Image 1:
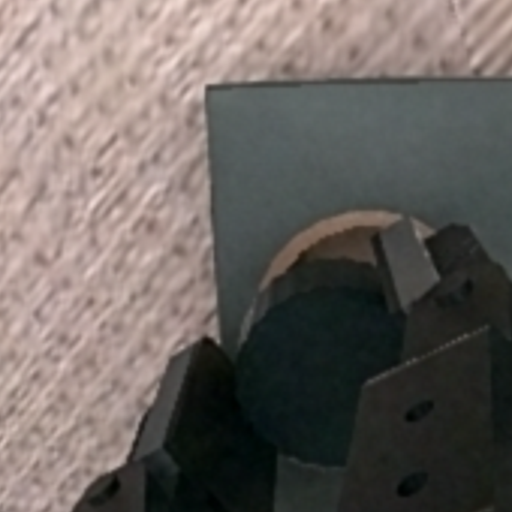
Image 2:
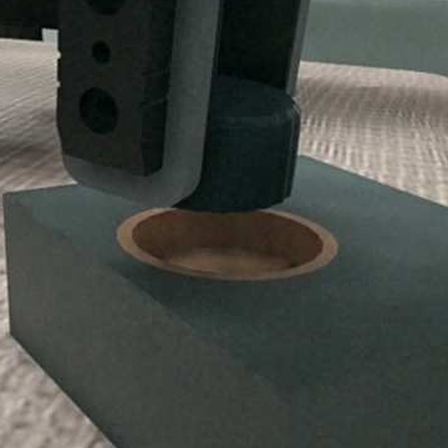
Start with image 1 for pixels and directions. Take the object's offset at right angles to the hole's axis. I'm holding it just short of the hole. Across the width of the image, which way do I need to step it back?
To the right.
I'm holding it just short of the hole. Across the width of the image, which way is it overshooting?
To the left.
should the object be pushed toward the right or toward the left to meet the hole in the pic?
toward the right
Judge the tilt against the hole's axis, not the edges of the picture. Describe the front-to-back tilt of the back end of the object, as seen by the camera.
Leaning away from the camera
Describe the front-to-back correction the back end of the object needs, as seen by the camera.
Leaning toward the camera
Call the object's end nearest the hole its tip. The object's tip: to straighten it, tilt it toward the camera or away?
Away, by 5°.
